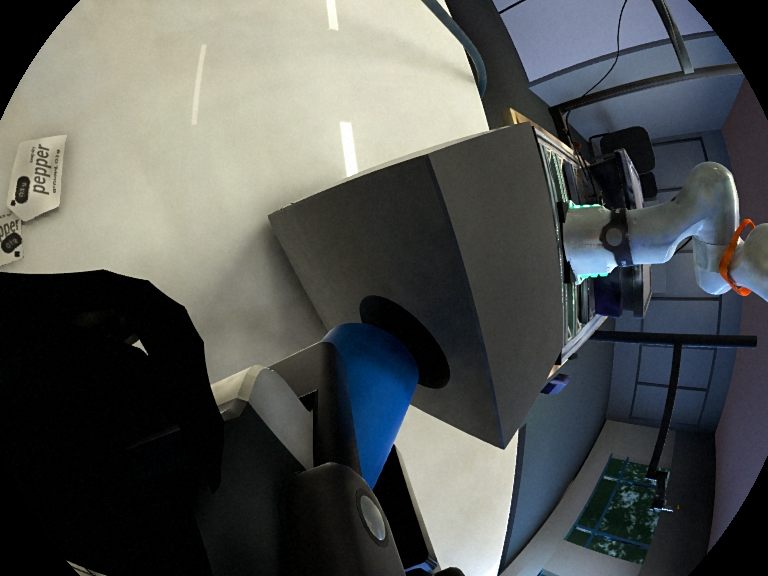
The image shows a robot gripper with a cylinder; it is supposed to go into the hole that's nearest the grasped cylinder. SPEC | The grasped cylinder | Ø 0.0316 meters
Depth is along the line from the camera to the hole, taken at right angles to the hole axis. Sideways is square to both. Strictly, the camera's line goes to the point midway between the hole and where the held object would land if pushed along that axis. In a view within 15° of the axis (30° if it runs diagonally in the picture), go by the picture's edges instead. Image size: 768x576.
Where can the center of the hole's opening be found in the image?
(401, 345)

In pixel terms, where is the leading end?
(369, 363)

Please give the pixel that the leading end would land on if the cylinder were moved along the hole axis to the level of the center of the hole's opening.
(391, 344)

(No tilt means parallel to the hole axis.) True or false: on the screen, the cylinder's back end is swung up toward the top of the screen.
False

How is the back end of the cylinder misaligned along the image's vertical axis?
Tilted down

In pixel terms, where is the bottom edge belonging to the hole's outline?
(441, 388)

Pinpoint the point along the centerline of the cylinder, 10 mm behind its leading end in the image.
(355, 386)

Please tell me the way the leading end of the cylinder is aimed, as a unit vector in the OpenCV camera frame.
[0.35, -0.45, 0.82]

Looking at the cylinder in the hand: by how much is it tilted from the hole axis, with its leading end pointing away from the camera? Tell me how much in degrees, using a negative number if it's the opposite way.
25

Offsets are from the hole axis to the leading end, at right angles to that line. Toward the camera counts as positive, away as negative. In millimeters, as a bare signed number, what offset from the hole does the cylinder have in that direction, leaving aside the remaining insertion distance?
-5

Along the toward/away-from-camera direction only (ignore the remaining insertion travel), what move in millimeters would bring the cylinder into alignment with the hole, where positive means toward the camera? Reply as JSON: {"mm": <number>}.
{"mm": 5}
